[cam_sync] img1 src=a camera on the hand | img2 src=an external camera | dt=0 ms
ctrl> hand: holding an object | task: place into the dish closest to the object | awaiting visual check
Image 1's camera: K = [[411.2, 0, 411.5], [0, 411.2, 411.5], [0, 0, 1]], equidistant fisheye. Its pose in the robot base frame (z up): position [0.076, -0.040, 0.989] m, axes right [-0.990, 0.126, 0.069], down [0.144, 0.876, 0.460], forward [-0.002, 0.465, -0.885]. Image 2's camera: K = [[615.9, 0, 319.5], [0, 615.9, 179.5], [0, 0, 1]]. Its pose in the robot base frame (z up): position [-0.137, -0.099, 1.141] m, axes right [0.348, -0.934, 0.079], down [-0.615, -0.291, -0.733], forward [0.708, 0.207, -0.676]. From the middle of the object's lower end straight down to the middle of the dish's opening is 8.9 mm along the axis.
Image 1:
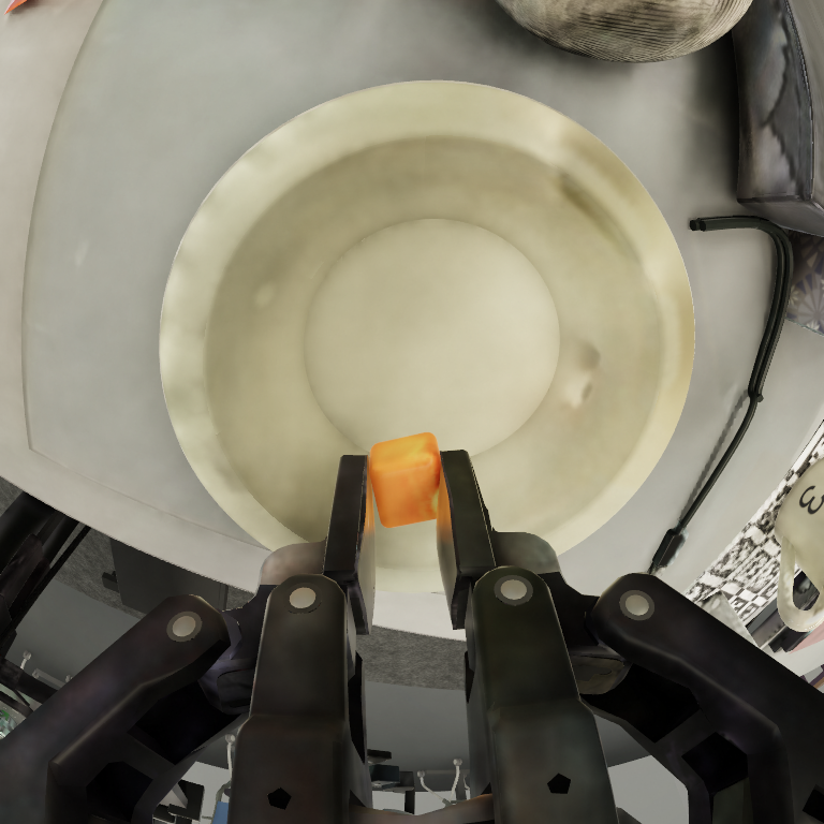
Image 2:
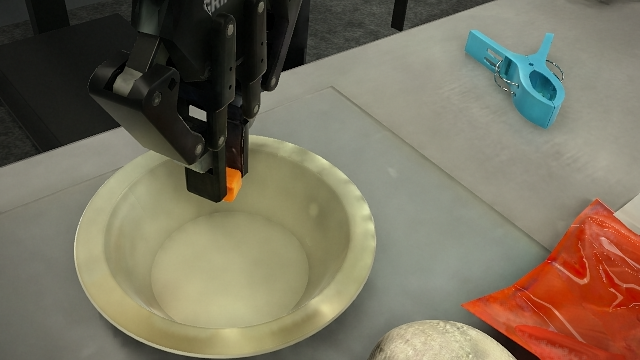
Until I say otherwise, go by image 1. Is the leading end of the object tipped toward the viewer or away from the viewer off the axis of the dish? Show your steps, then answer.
If it were straight, the object would be seen about 35° from end-on
It's seen about 41° from end-on
Its back end leans 41 - 35 = 6° away from the viewer, so its leading end points toward the viewer
Final answer: toward
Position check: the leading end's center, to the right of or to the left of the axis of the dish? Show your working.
Leading end at (407, 465), dish at (450, 401)
Gap along the axis ≈ 8.9 mm
Pushed straight in, it lands at (405, 447)
Its miss has a component of 53.9 px to the left
Scale that way ≈ 3.77 px/mm
Offset = 53.9 / 3.77 = 14.3 mm
Final answer: left
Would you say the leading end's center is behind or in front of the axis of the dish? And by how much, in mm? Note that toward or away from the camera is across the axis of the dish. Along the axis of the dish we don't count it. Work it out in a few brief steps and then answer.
Image 1: leading end at (407, 465), dish at (450, 401)
Image 2: leading end at (220, 191), dish at (229, 225)
Let g be the gap along the axis, d the offset away from image 1's camera, and s the offset to the right in image 1
s ≈ -14.3 mm
In image 1 it looks 11.8 mm out along the axis: 0.46 g + 0.88 d + 0.13 s = 11.8
In image 2 it looks 18.8 mm out along the axis: 0.68 g + 0.29 d - 0.67 s = 18.8
Solving: g = 8.9 mm, d = 10.9 mm
Final answer: behind, 10.9 mm
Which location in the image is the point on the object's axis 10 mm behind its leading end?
(409, 493)
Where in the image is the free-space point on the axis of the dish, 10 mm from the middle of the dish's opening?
(457, 419)
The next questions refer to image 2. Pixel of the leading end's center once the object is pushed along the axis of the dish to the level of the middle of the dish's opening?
(221, 202)
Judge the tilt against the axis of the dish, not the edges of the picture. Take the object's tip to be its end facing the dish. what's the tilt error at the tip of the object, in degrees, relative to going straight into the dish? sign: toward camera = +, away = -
+4°
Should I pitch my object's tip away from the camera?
Yes.
